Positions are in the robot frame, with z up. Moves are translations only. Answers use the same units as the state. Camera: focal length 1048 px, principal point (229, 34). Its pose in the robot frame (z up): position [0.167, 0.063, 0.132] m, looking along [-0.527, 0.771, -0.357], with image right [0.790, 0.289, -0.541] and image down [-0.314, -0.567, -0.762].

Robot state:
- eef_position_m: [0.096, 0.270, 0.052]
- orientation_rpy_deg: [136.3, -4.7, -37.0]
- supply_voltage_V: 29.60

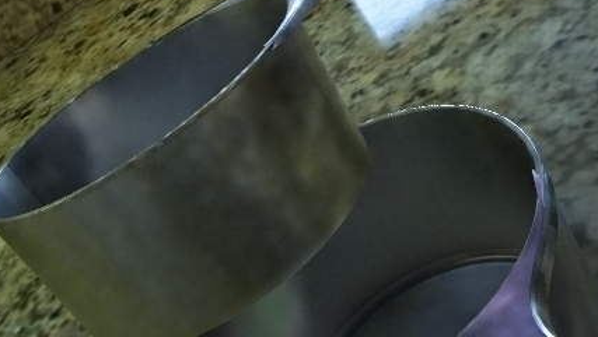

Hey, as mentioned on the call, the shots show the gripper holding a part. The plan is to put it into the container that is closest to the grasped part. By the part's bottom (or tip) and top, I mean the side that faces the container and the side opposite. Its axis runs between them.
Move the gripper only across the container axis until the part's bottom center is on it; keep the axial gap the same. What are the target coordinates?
[0.107, 0.285, 0.052]
